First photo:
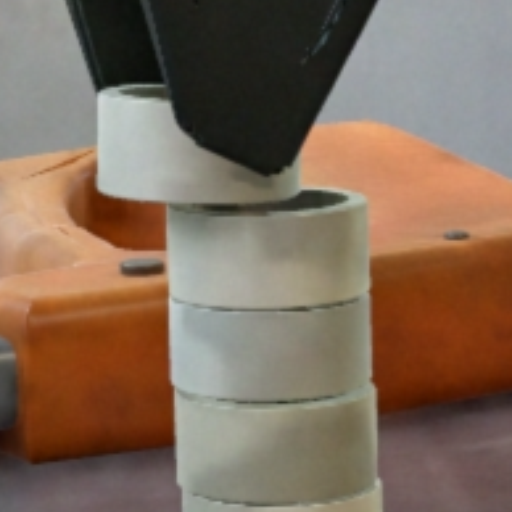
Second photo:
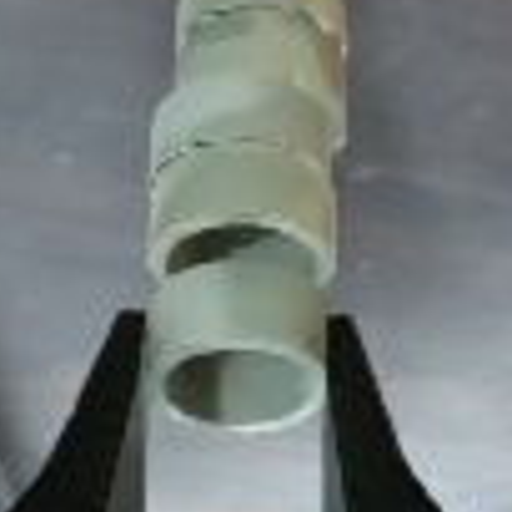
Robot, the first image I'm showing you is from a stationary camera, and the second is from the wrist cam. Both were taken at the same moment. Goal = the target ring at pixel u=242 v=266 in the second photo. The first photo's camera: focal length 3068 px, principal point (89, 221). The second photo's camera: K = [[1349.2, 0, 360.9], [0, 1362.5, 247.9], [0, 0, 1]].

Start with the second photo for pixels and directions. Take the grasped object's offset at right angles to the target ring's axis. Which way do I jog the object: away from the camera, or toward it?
toward

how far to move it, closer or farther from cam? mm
closer, 7.6 mm

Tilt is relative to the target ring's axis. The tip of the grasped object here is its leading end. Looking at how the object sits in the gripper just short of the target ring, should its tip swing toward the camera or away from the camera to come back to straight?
Its tip should swing 3° toward the camera.
